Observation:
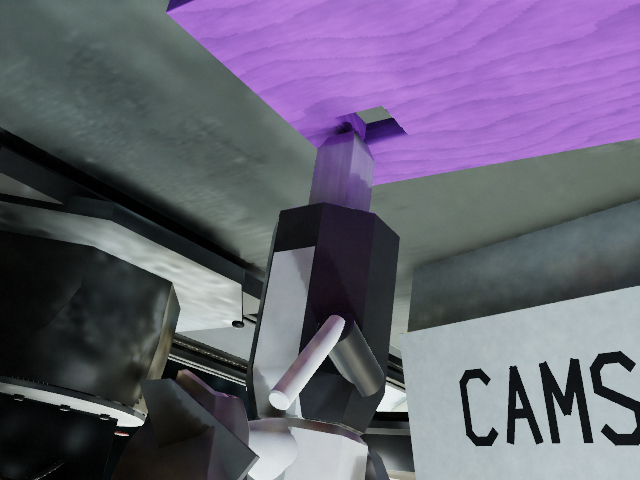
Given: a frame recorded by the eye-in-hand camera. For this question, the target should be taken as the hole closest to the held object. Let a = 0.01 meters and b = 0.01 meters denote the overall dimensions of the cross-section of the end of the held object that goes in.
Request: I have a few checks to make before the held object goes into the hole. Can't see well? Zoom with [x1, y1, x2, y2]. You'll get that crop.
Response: [210, 30, 460, 280]
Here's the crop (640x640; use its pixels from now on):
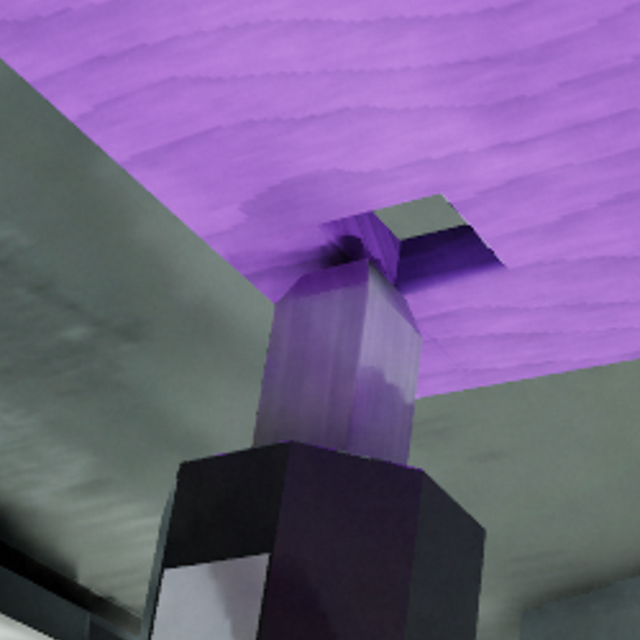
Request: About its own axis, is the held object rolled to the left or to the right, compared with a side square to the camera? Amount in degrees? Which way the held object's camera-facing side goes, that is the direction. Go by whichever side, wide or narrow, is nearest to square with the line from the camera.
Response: 36° left
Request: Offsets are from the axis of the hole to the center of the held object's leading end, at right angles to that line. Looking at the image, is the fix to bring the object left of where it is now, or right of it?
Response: The fix is to bring it right.
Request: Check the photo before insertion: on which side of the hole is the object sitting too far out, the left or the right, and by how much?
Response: The left, 4.9 mm
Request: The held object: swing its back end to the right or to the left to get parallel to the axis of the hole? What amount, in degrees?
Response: 1° left
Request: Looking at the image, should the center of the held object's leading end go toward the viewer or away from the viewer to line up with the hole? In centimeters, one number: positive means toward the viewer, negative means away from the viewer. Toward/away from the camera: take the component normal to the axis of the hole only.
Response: 0.37
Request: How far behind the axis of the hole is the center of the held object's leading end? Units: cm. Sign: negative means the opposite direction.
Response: 0.37
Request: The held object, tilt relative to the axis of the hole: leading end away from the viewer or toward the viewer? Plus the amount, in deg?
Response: 2° away
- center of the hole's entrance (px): (415, 248)
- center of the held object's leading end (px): (354, 285)
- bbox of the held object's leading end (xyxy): [293, 251, 414, 318]
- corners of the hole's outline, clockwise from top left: (325, 226), (440, 198), (503, 269), (392, 293)
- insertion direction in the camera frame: [0.15, -0.91, 0.39]
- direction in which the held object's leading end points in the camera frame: [0.14, -0.89, 0.43]
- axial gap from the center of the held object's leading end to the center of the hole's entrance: 0.25 cm
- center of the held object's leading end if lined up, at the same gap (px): (411, 272)
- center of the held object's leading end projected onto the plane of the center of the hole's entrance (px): (358, 262)
